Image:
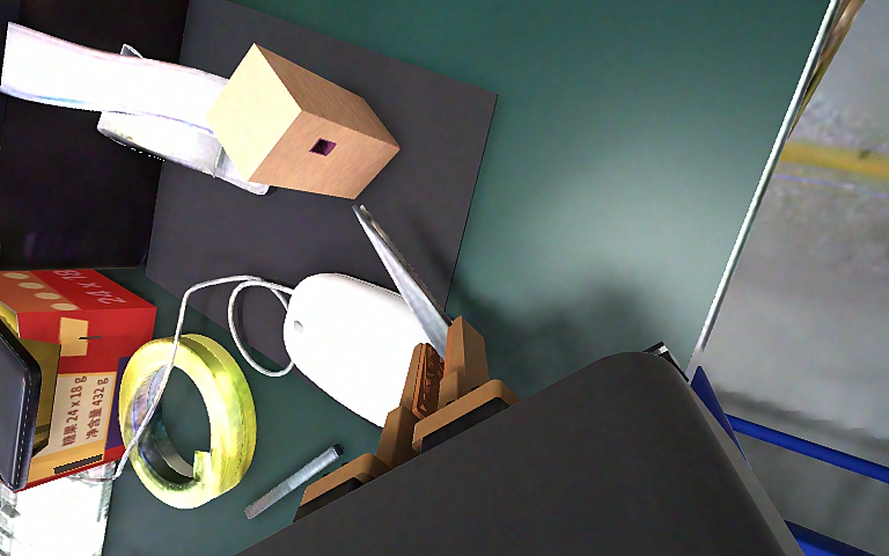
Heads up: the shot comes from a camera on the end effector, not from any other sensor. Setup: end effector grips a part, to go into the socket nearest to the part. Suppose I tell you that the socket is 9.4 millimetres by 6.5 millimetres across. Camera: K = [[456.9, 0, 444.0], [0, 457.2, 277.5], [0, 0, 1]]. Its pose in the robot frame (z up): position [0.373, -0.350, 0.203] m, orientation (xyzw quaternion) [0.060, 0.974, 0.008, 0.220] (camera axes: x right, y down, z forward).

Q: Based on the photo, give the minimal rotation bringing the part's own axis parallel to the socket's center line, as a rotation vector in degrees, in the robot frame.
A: [7, 4, 6]

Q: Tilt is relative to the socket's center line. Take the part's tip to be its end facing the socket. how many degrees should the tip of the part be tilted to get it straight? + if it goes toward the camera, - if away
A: -9.9°

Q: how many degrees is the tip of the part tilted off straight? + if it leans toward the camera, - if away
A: +9.9°

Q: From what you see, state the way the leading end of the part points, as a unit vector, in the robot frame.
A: [0.43, -0.89, 0.15]

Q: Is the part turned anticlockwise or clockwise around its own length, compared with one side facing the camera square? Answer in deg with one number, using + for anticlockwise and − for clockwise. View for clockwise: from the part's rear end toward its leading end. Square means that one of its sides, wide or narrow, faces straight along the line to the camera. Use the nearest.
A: 25.4

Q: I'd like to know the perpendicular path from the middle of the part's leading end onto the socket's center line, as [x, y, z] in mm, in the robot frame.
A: [-0.6, -0.3, -3.4]

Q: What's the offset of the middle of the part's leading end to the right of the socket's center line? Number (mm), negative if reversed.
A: -2

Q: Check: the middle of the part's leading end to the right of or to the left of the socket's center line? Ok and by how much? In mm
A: Left, 2 mm

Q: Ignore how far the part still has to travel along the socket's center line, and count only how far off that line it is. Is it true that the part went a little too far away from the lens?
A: No

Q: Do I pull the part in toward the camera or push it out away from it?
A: Push it out away from the camera, 3 mm.

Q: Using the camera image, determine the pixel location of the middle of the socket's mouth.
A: (323, 147)

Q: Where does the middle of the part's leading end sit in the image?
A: (358, 205)

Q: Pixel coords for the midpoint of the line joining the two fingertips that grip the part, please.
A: (448, 343)

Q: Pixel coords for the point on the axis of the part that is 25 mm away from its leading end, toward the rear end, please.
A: (392, 257)

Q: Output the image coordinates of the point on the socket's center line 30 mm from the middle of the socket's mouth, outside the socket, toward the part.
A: (361, 201)

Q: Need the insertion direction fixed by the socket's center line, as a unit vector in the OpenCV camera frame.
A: [-0.57, -0.79, 0.23]

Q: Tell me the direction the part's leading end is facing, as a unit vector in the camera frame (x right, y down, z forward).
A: [-0.56, -0.83, 0.06]

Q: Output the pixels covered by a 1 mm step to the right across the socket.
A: 2.4

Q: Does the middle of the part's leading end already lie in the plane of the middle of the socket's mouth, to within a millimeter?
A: No

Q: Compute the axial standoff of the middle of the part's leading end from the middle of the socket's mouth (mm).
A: 32 mm

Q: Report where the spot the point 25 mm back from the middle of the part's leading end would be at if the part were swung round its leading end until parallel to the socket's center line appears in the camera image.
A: (392, 254)

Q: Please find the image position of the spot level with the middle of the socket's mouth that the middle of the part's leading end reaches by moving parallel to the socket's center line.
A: (316, 146)
